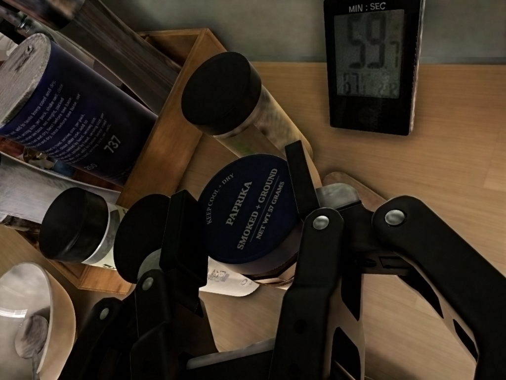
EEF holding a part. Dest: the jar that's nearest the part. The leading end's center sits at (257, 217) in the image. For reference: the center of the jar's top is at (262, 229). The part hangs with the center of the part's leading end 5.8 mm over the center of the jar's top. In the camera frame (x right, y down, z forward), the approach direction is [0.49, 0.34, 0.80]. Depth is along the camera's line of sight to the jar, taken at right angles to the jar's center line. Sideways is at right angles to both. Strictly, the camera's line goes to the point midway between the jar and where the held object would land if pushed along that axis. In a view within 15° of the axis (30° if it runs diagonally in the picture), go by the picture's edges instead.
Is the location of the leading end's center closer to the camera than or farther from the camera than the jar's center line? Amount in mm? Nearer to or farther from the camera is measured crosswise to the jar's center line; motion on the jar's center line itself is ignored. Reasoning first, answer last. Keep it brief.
Leading end at (257, 217), jar at (262, 229)
Gap along the axis ≈ 5.8 mm
Pushed straight on, it lands at (264, 221)
Its miss has a component of 2.8 px farther from the camera
Scale that way ≈ 1.9 px/mm
Offset = 2.8 / 1.9 = 1.5 mm
Answer: Farther, 1.5 mm
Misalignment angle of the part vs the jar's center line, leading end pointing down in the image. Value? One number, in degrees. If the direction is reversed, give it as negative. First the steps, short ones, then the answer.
Leading end at (257, 217)
10 mm back along its center line: (247, 207)
If it were straight, that would be at (245, 211)
The difference has a component of 3.8 px up in the image
At about 2.44 px/mm, that's 3.8 / 2.44 = 1.6 mm
Its rear end leans asin(1.6 / 10) = 9° that way, so its leading end points down in the image
Answer: 9
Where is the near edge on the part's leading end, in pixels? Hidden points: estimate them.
(304, 242)
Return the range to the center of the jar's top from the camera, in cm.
14.7 cm
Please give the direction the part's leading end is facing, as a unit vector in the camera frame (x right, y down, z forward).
[0.44, 0.48, 0.76]
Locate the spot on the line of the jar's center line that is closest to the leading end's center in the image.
(256, 226)
